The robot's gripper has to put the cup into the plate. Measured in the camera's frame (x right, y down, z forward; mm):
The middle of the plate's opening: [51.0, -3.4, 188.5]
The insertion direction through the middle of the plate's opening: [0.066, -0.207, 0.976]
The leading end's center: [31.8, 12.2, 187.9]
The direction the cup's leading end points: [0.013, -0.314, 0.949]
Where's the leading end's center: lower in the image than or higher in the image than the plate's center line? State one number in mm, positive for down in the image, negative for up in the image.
15.1
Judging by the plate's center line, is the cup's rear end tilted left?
no
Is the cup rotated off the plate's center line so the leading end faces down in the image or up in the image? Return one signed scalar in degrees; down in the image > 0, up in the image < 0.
-6
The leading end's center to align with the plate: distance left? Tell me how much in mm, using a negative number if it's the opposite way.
-19.0
